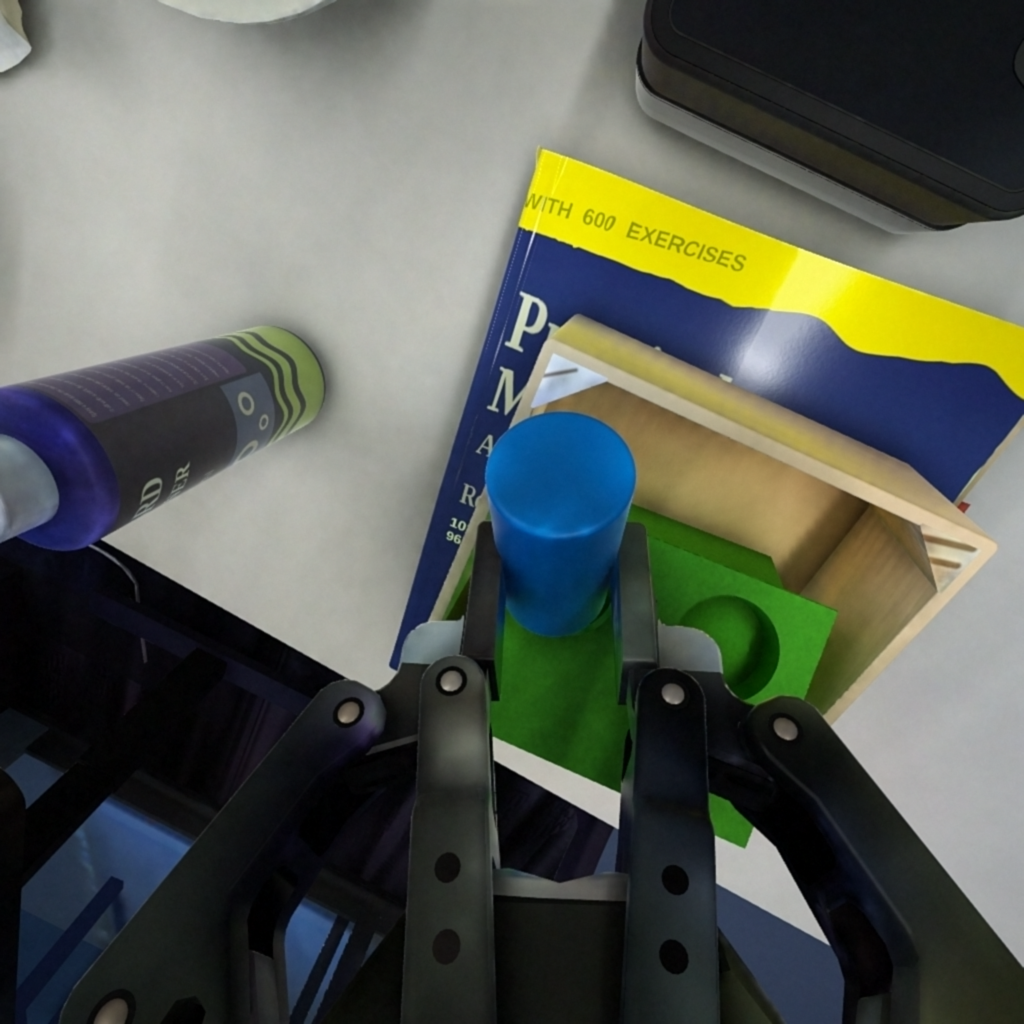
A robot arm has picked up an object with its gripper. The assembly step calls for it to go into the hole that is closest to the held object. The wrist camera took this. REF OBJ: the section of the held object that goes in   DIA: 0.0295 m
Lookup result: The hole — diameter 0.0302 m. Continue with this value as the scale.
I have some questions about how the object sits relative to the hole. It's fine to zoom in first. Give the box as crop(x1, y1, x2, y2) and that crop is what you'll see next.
crop(280, 370, 770, 860)
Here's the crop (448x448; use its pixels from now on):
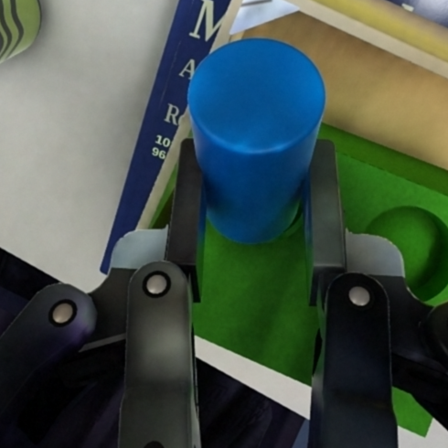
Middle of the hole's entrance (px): [263, 195]
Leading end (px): [250, 198]
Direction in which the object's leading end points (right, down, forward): [0.05, 0.49, 0.87]
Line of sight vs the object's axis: 22°
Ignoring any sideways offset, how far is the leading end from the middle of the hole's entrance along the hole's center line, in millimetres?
Unclear when looking along the axis: probably 0 to 13 mm. A look from the side would settle it.
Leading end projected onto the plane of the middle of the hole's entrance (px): [250, 196]
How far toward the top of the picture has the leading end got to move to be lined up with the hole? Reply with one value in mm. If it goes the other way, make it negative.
0.5
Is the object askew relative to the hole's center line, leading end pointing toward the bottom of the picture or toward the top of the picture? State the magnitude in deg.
Down, 26°
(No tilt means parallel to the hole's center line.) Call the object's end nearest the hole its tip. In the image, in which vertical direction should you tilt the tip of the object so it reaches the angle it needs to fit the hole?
Up
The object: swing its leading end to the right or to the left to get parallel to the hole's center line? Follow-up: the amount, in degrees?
Right, 1°
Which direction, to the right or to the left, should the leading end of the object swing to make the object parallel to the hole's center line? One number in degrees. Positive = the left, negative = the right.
-1
